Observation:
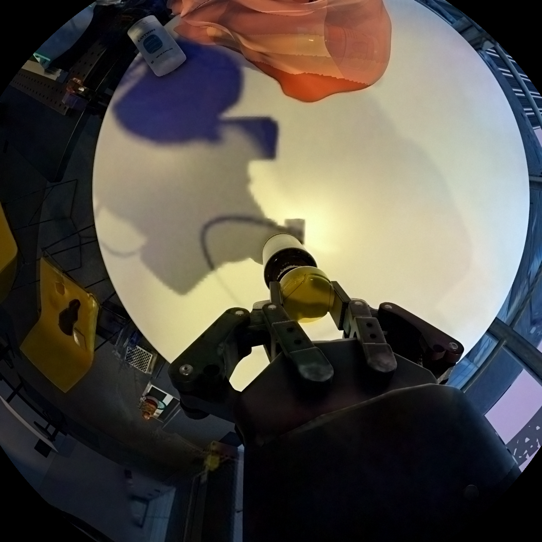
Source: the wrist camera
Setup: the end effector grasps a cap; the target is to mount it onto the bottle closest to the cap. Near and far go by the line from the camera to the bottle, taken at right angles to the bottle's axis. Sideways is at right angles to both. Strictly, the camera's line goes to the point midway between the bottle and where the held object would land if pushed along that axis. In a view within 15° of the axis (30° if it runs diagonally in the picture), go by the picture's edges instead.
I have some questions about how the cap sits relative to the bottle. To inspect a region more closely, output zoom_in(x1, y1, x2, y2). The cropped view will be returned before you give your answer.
zoom_in(250, 240, 350, 340)
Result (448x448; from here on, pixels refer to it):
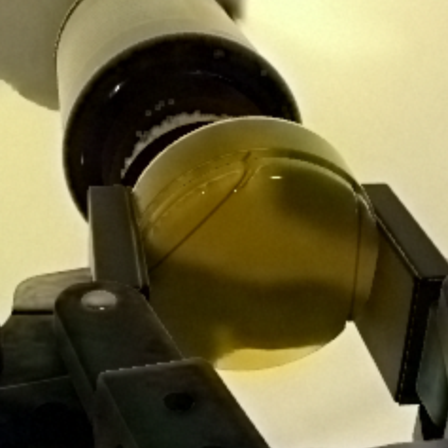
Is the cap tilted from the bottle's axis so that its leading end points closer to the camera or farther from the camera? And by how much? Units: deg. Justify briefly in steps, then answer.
If it were straight, the cap would be seen about 27° from end-on
It's seen about 36° from end-on
Its tail end leans 36 - 27 = 9° farther from the camera, so its leading end points closer to the camera
Answer: 9° closer
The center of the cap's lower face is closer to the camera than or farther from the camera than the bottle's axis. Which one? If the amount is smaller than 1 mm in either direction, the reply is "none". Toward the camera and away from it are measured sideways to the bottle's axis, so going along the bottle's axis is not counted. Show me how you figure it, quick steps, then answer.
Leading end at (243, 222), bottle at (207, 209)
Gap along the axis ≈ 10.8 mm
Pushed straight on, it lands at (232, 197)
Its miss has a component of 1.5 px closer to the camera
Scale that way ≈ 5.09 px/mm
Offset = 1.5 / 5.09 = 0.3 mm
Answer: none
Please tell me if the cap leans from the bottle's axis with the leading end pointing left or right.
Right
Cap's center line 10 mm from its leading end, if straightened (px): (254, 248)
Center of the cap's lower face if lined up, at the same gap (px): (217, 235)
